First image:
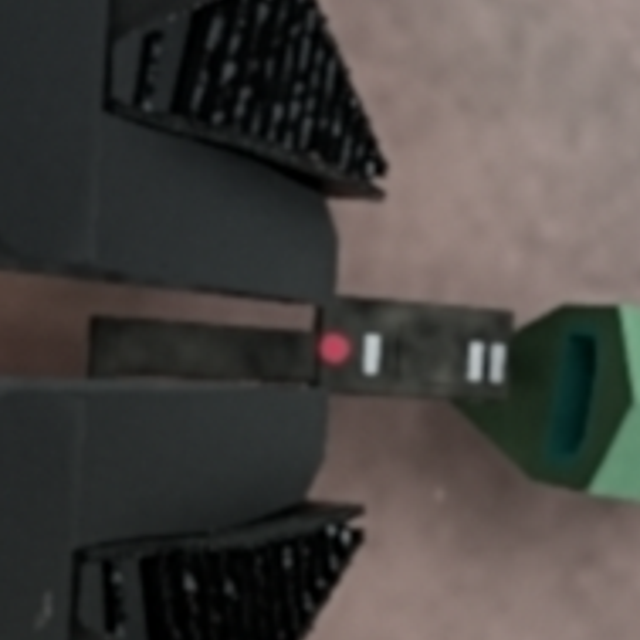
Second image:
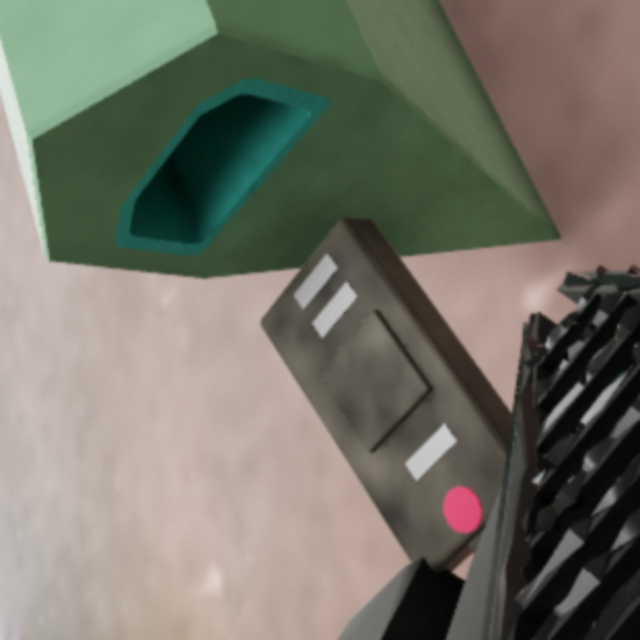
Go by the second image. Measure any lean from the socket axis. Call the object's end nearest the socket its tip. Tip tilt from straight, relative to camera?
2° toward the camera.

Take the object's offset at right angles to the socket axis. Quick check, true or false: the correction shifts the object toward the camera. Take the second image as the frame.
True

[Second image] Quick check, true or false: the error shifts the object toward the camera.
False

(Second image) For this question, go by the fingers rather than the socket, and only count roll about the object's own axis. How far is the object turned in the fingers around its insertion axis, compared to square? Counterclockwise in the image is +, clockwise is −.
-2°

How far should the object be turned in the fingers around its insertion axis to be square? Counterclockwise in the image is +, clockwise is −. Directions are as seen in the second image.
2°

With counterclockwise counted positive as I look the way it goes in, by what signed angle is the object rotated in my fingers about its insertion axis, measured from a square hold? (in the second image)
-2°

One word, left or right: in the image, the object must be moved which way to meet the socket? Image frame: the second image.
left

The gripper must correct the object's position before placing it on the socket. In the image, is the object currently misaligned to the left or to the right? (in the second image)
To the right

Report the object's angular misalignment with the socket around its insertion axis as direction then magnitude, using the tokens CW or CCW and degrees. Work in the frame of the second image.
CW 2

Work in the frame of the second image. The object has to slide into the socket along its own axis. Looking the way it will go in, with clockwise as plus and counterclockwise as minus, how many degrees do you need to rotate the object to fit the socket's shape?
-2°

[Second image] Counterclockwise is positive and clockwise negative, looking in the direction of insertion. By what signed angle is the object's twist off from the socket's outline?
-2°

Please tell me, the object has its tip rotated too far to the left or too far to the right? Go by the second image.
Too far to the left.

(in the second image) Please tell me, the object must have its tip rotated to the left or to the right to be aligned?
To the right.

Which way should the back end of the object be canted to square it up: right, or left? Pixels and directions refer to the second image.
It should be canted left.
